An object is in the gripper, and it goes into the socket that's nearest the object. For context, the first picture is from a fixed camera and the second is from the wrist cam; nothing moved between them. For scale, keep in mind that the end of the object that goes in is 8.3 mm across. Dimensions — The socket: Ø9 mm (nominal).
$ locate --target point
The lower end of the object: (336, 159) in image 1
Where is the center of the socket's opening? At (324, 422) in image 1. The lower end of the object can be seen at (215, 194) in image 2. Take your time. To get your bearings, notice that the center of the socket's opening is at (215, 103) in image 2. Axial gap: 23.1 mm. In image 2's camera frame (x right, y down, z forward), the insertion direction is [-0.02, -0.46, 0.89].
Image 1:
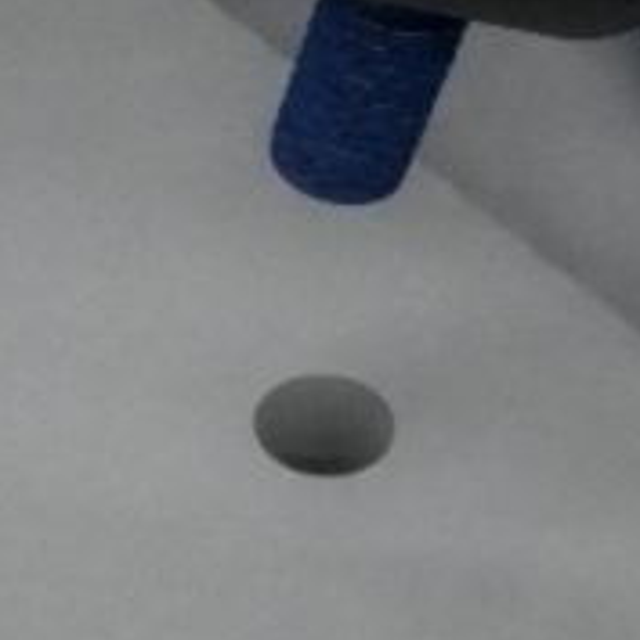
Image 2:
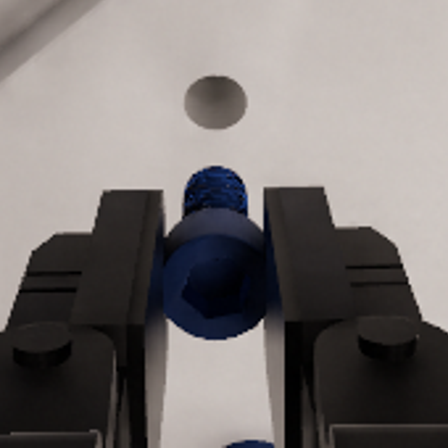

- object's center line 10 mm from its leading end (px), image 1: (382, 28)
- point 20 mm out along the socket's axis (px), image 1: (337, 197)
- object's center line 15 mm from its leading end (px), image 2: (214, 241)
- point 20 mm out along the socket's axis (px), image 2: (215, 180)
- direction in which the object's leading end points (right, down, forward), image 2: [-0.02, -0.25, 0.97]
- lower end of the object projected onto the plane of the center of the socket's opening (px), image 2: (215, 104)
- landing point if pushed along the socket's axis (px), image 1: (321, 422)
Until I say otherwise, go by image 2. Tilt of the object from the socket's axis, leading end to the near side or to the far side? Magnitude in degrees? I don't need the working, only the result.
12° to the far side
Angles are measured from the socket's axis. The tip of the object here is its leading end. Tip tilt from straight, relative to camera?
12° away from the camera.
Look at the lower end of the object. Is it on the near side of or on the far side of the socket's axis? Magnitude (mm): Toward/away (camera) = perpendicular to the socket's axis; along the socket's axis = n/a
0 mm
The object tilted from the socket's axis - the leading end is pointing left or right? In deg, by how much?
0°
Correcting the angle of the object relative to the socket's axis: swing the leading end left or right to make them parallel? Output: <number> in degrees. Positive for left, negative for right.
0
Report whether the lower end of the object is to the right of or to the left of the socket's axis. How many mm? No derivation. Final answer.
0 mm
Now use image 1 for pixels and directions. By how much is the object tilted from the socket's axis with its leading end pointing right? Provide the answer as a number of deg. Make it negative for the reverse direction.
-12
